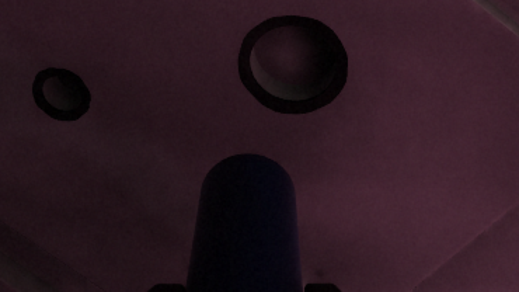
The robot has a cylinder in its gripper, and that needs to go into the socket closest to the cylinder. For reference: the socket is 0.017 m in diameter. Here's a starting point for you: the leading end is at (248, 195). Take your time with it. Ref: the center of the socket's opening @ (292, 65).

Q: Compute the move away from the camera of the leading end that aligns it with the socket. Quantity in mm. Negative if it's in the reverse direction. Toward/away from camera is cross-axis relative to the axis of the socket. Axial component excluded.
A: -10.1
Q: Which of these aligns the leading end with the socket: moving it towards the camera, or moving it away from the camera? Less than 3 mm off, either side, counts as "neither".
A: towards
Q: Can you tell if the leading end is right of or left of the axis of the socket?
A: left
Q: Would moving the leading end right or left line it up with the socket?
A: right
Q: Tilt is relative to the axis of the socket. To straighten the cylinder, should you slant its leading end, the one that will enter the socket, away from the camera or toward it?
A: toward
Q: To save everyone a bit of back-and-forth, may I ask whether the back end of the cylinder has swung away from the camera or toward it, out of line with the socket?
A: Toward
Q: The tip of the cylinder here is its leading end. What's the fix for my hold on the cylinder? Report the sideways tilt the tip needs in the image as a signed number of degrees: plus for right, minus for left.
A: 5°
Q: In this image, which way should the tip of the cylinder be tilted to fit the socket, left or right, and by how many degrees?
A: Right, 5 degrees
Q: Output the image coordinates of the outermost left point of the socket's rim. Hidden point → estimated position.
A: (249, 56)
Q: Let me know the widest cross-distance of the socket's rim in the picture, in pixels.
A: 87 px
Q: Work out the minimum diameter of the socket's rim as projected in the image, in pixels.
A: 76 px
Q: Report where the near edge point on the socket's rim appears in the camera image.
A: (300, 26)
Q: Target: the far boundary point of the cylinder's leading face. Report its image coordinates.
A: (240, 237)
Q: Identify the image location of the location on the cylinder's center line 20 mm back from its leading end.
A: (245, 266)
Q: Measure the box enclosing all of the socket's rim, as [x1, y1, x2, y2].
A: [249, 26, 335, 102]
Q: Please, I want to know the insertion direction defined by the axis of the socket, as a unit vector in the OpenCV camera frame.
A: [0.14, -0.38, 0.91]
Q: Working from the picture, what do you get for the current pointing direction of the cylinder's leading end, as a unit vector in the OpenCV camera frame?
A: [0.02, -0.25, 0.97]
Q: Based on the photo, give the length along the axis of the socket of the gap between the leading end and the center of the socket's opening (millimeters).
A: 29.4 mm
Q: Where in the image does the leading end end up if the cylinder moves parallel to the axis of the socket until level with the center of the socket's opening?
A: (267, 105)
